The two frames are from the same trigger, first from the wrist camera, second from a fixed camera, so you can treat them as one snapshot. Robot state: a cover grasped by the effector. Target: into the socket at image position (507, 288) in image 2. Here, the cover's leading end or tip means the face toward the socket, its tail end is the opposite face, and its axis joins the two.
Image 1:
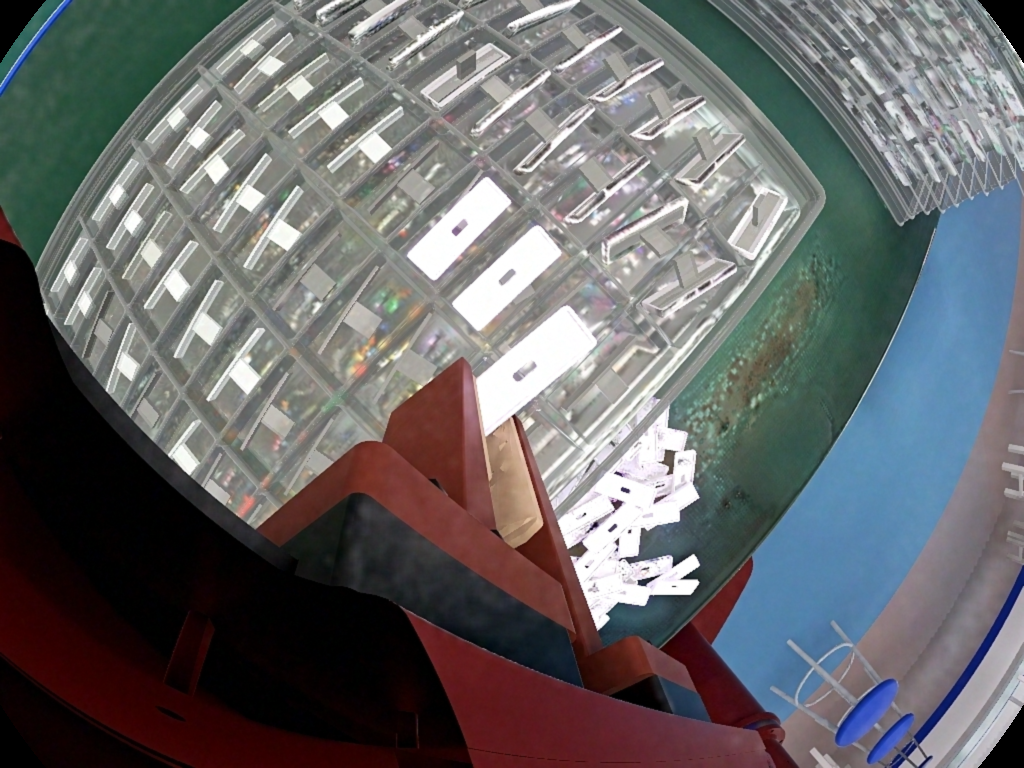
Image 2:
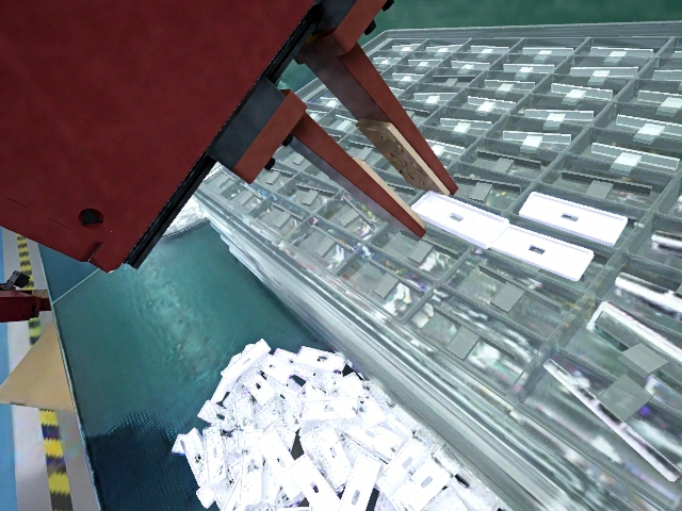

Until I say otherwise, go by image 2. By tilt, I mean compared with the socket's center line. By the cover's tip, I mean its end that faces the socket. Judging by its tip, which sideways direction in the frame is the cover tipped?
Right
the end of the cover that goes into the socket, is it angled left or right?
right
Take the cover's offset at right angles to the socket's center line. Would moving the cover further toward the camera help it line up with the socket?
Yes
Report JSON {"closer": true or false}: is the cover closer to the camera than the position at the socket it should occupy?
{"closer": false}
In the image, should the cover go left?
No
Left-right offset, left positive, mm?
15.0 mm
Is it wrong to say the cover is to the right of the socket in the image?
Yes
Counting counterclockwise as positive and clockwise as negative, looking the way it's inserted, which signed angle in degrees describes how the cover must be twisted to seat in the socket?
5.2°
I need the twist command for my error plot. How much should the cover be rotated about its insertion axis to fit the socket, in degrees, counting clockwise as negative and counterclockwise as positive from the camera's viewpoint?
5.2°
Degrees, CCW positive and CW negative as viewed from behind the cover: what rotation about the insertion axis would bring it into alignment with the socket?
5.2°
